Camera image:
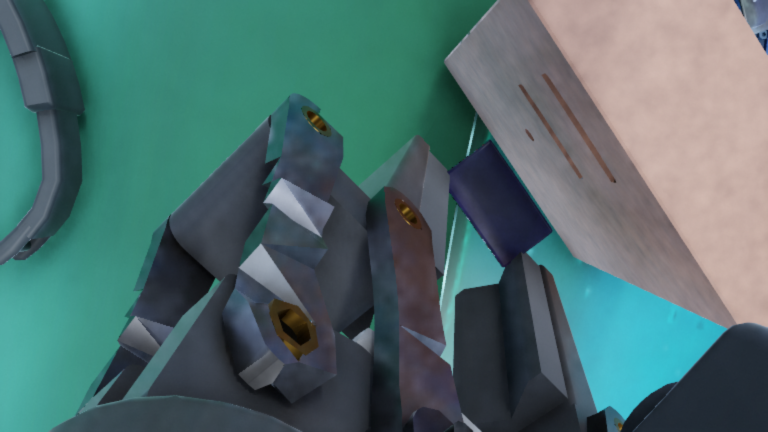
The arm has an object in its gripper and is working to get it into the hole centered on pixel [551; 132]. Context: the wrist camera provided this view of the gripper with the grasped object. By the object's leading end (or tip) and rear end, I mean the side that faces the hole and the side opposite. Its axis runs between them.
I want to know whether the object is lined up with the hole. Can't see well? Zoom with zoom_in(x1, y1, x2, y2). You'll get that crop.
zoom_in(440, 0, 730, 290)
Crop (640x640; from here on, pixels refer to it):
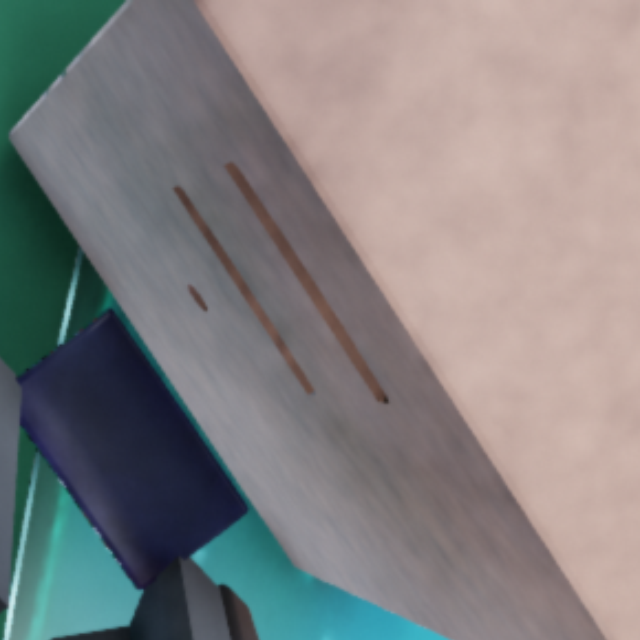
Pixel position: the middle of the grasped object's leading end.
(181, 410)
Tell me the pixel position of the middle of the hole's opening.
(245, 291)
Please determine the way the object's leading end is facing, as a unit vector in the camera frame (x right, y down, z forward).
[0.81, -0.59, -0.01]
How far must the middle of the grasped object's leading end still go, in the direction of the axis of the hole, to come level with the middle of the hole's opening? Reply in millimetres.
15.2 mm
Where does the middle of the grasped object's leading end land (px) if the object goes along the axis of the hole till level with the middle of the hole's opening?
(296, 331)
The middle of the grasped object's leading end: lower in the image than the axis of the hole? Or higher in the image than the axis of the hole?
Lower
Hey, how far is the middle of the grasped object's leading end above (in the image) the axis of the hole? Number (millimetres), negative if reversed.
-6.9
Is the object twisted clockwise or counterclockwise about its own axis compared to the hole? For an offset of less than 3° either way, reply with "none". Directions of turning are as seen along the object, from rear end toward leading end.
Clockwise
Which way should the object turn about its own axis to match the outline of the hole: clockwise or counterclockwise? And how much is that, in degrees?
5.4° counterclockwise
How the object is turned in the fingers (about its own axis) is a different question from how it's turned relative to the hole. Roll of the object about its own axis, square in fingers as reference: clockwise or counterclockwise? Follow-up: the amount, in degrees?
1.8° counterclockwise
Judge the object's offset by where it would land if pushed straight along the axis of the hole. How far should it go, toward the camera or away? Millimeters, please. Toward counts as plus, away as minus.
-8.1 mm
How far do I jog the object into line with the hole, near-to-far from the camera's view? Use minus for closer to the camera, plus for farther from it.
+8.1 mm
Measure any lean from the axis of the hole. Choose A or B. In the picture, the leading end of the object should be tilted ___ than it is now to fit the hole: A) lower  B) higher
A
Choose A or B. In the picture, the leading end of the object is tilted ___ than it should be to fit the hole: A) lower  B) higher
B
